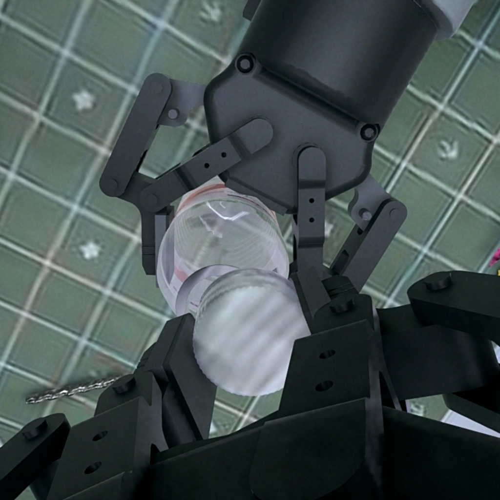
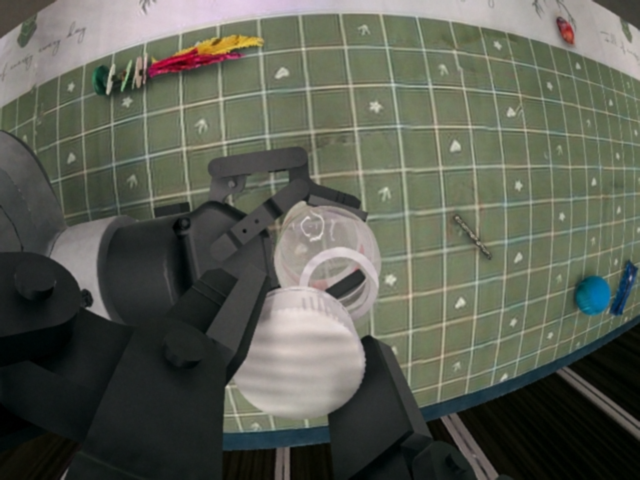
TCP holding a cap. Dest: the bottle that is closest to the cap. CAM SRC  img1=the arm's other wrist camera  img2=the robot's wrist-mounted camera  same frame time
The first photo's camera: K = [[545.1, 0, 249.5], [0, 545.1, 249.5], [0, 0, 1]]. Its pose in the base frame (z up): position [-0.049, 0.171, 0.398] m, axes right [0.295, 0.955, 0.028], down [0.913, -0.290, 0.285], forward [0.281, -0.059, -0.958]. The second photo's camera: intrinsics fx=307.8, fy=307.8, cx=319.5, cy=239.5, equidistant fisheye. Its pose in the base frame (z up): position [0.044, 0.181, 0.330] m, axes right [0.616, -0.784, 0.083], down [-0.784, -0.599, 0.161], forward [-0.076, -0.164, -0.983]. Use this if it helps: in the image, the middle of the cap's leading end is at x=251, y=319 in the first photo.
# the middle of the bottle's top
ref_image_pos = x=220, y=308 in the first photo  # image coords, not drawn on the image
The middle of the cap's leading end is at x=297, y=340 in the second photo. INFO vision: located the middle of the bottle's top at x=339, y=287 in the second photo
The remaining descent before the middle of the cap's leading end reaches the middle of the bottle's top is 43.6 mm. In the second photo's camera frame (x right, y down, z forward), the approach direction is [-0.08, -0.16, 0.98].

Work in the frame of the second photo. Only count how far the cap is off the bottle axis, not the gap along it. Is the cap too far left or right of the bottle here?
left

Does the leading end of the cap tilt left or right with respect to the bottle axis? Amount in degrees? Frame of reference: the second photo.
0°
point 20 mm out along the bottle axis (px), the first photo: x=219, y=331
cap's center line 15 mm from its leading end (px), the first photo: x=253, y=343
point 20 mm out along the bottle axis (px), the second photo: x=347, y=305
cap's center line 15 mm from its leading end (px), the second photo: x=298, y=370
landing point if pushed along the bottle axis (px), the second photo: x=295, y=289
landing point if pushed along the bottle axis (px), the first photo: x=247, y=270

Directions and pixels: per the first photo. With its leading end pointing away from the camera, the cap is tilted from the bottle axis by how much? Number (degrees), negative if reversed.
0
